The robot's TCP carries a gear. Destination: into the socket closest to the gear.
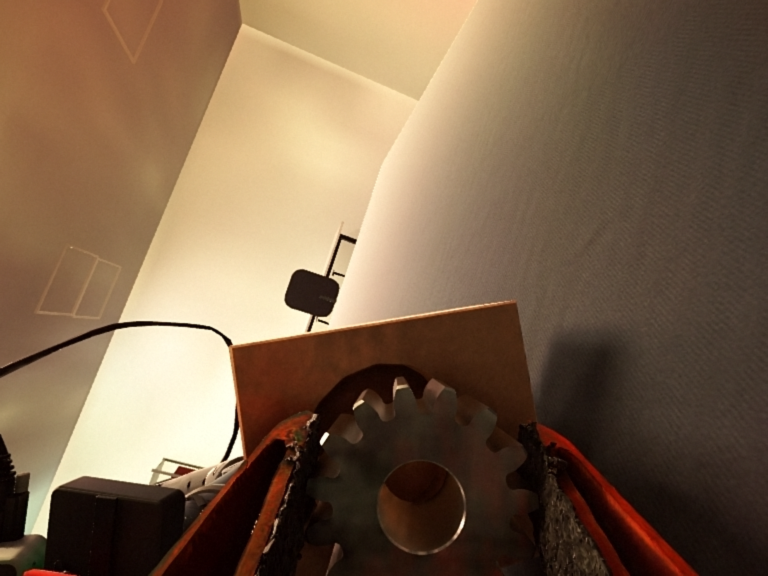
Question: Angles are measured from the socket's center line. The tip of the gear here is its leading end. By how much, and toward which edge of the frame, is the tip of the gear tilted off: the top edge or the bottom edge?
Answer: 2° toward the bottom edge
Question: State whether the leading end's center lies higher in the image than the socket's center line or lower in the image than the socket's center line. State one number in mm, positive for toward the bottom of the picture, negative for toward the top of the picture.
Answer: 2.3
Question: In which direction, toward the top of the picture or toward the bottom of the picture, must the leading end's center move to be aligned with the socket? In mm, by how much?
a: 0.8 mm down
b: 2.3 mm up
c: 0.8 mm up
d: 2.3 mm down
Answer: b
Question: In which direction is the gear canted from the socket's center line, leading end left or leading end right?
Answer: right
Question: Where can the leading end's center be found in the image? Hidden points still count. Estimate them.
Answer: (413, 467)
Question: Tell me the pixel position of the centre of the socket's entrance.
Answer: (389, 449)
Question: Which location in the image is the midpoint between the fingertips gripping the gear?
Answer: (418, 457)
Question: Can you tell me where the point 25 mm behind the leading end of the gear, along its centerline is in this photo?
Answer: (421, 506)
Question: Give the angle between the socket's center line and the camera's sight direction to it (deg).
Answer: 20 degrees
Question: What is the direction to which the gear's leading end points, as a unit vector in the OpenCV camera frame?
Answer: [0.02, 0.14, 0.99]
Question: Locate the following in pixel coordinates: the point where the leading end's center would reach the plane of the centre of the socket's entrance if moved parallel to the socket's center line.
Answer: (404, 458)
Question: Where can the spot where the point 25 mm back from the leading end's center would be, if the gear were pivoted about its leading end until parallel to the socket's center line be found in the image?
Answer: (454, 510)
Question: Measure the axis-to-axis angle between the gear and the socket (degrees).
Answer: 14 degrees
